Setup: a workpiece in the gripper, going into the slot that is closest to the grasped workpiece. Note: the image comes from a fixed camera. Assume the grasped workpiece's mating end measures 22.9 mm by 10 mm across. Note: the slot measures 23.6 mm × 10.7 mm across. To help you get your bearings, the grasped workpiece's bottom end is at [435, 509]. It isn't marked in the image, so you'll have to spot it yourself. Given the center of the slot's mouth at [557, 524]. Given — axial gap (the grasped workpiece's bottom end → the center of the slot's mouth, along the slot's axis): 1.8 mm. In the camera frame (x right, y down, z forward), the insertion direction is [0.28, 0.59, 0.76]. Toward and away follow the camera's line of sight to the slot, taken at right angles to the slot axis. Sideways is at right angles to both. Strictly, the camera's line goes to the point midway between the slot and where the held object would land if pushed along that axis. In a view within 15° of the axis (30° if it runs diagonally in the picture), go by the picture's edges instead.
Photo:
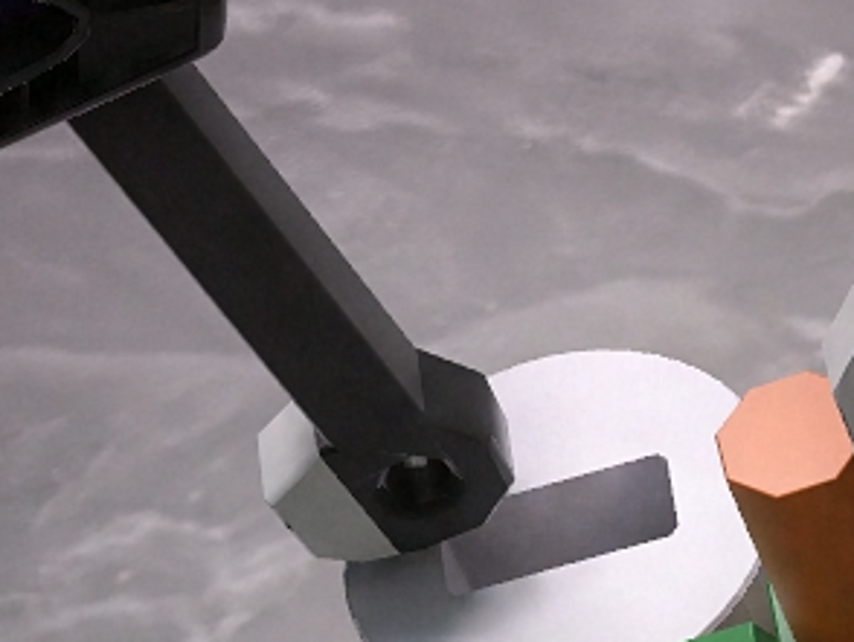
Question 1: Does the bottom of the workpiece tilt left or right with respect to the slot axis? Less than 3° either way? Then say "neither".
right
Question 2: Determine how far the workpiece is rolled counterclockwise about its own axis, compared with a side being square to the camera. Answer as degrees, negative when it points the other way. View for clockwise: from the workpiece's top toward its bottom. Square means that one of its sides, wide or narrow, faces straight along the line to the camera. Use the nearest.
-23.2
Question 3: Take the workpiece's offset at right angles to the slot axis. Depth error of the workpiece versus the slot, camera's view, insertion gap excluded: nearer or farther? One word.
farther
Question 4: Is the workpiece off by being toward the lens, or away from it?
Away from the lens, 7.1 mm.
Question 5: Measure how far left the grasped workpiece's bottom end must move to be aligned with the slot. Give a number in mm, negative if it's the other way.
-10.1
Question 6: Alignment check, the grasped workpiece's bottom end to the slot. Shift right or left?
right
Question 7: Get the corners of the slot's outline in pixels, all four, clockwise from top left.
[436, 515], [666, 450], [679, 533], [447, 598]
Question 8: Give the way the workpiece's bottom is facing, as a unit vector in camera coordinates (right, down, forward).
[0.43, 0.54, 0.72]
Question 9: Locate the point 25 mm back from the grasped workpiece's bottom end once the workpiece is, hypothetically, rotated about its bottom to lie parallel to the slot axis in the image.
[357, 351]
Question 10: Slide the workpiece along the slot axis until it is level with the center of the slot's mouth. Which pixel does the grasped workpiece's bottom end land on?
[441, 520]
